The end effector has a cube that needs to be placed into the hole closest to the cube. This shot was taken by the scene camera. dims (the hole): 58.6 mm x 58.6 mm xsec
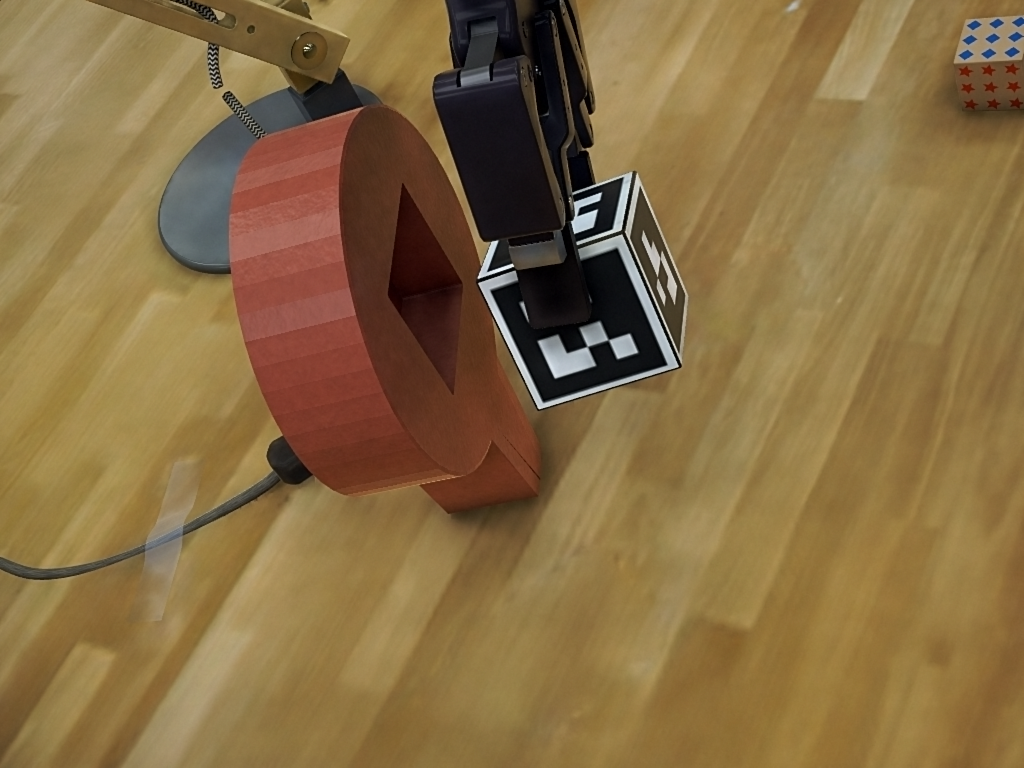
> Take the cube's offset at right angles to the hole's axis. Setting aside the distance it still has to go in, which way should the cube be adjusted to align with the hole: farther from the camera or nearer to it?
Nearer

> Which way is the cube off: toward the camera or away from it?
Away from the camera, 5.8 mm.

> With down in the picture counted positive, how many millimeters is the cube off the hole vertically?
16.4 mm

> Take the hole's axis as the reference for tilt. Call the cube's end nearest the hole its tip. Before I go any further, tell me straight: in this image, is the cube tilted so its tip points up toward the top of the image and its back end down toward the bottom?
No

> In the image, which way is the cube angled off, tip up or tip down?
Tip down
